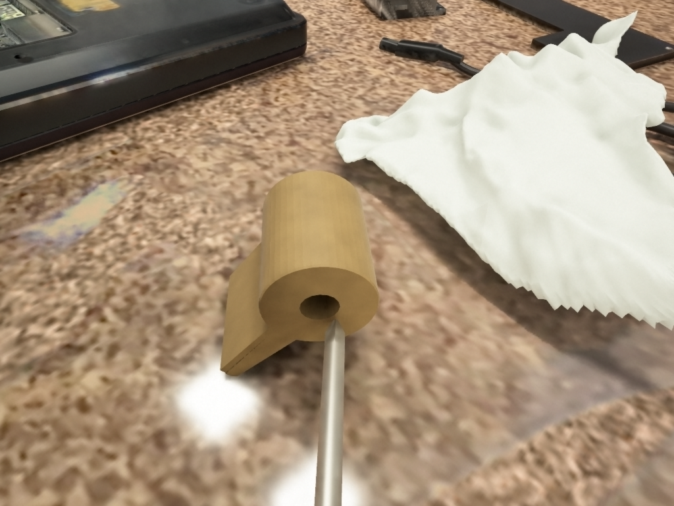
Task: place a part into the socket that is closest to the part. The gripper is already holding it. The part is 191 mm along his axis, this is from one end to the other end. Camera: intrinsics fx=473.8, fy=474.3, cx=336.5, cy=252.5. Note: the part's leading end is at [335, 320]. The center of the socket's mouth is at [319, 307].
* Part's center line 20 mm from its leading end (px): [333, 382]
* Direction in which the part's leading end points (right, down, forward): [0.02, -0.60, 0.80]
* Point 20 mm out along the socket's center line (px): [324, 376]
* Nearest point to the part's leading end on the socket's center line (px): [320, 312]
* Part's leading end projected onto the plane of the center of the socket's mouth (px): [335, 315]
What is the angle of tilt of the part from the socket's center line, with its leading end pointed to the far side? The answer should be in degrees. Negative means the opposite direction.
9
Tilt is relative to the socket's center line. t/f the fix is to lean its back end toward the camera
false
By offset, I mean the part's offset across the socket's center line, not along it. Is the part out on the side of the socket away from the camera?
Yes
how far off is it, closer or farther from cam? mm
farther, 4.1 mm
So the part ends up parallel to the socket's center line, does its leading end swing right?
No
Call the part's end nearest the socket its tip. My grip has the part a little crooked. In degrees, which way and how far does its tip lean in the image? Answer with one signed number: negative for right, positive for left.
-6°
